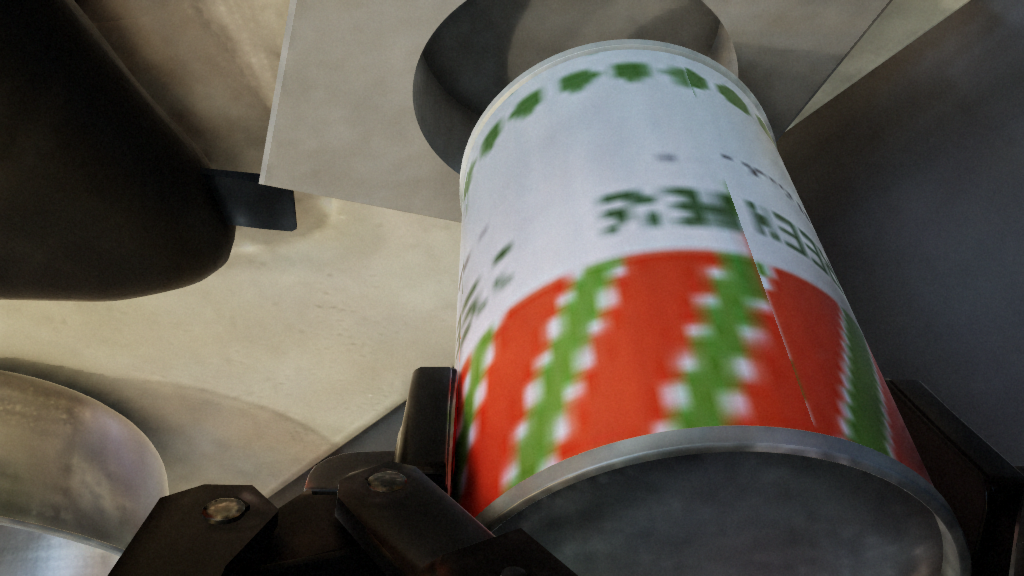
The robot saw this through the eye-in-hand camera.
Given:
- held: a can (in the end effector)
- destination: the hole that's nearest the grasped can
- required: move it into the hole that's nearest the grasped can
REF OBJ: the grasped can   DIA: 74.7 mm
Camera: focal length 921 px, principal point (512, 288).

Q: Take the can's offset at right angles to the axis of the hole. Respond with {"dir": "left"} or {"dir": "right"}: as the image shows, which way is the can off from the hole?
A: {"dir": "right"}
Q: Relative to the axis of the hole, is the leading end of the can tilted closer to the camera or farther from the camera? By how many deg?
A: Farther, 17°
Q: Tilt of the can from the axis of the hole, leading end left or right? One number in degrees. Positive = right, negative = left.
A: -2
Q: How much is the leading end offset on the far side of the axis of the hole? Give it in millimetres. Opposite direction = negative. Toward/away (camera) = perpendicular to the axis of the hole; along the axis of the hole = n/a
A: +14
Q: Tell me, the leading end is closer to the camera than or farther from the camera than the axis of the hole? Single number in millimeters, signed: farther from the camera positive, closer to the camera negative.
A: +14
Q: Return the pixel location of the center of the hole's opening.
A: (574, 101)
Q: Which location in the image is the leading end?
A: (617, 187)
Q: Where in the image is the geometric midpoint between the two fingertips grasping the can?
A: (652, 405)
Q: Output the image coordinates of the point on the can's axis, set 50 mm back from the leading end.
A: (643, 326)
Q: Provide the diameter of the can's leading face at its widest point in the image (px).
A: 318 px
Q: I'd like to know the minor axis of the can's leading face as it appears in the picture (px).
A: 265 px
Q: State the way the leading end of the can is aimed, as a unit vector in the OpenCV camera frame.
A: [-0.01, -0.63, 0.78]
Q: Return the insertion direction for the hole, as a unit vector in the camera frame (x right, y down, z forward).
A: [-0.02, -0.82, 0.57]
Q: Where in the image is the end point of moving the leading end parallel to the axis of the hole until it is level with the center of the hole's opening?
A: (611, 139)
